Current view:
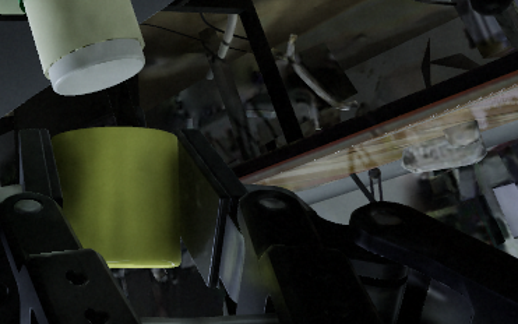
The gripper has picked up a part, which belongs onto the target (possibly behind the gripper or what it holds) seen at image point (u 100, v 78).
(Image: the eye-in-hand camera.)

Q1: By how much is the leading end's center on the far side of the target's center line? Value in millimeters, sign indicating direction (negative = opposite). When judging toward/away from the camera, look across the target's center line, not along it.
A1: -9

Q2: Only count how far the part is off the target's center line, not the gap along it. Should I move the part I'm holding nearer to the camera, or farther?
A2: I should move it farther.

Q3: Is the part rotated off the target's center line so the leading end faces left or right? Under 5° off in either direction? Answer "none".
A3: right
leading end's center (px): (113, 140)
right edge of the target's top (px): (146, 63)
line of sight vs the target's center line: 74°
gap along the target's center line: 19 mm
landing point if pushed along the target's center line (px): (91, 69)
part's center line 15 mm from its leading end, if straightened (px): (131, 200)
